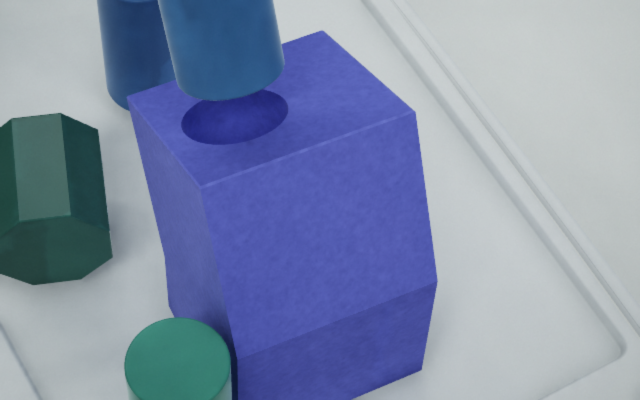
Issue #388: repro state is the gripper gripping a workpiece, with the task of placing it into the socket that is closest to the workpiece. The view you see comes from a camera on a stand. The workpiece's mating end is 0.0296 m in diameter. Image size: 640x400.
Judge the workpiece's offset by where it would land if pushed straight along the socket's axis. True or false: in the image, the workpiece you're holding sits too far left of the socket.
False
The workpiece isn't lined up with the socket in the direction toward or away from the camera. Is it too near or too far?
Too near
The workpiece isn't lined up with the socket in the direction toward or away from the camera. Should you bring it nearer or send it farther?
Farther
